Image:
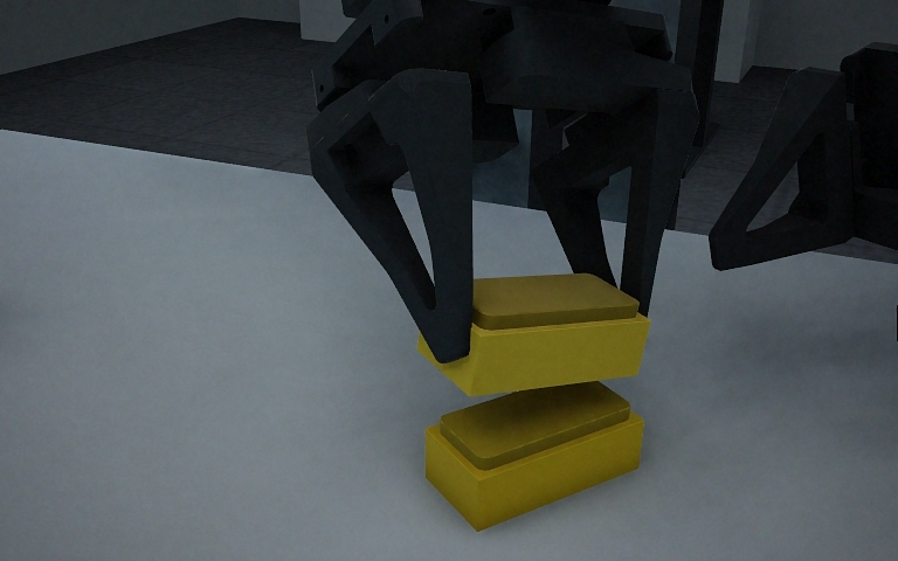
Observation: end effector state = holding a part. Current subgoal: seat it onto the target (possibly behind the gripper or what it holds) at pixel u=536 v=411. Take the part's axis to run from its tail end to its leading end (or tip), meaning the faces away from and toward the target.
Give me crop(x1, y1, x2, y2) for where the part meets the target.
crop(340, 220, 660, 540)
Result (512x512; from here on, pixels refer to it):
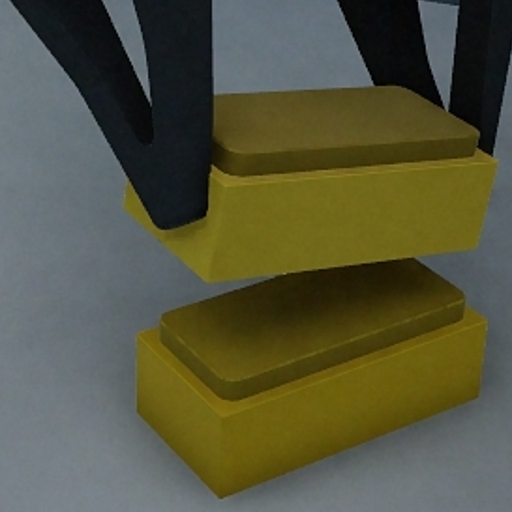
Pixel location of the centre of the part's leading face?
(302, 228)
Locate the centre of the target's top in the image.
(315, 305)
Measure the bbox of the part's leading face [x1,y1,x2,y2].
[121, 183, 477, 284]
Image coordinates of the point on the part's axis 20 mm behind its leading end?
(321, 134)
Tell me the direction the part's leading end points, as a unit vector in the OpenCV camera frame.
[-0.16, 0.93, 0.34]
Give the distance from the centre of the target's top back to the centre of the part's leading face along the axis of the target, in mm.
16 mm
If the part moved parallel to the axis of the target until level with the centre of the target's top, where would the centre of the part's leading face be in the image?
(298, 300)
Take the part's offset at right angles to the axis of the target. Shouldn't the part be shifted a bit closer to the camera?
Yes
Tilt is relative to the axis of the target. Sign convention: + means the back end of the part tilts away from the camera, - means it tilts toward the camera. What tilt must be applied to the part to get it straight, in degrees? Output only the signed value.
-6
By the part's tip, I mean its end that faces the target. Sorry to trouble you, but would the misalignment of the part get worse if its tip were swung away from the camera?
No
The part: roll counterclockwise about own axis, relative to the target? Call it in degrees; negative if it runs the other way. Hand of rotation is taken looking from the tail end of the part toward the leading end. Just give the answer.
-1
